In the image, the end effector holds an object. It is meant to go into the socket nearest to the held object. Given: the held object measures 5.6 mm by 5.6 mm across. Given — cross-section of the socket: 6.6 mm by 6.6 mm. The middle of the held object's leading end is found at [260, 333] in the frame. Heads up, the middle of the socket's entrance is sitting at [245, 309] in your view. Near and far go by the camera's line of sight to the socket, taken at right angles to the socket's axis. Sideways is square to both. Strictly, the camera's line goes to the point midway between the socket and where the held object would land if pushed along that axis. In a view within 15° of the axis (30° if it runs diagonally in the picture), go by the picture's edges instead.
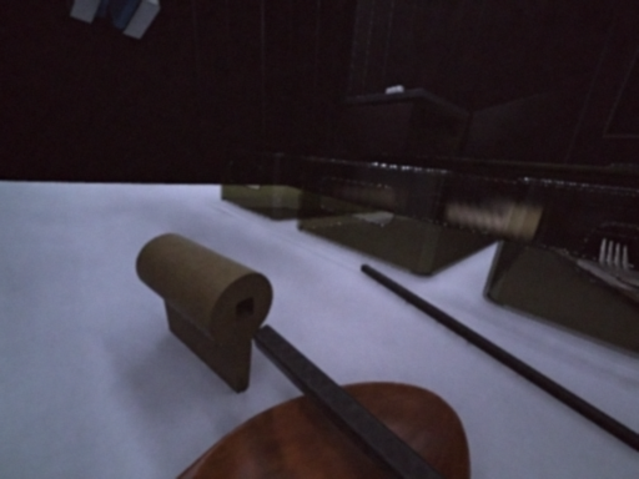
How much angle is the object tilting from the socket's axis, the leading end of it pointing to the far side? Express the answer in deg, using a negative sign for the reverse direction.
+3

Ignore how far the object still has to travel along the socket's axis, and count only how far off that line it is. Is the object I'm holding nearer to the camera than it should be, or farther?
It's farther than it should be.

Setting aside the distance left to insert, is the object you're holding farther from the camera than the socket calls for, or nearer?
Farther

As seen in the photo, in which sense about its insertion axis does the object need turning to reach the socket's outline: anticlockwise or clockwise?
clockwise

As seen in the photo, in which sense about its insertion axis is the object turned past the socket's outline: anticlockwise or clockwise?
anticlockwise
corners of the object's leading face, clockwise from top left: [249, 332], [266, 321], [269, 334], [253, 346]
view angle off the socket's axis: 48°

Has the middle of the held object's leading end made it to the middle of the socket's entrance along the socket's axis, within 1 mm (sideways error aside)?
no
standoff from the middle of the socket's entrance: 6.7 mm
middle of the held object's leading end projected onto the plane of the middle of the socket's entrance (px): [245, 323]
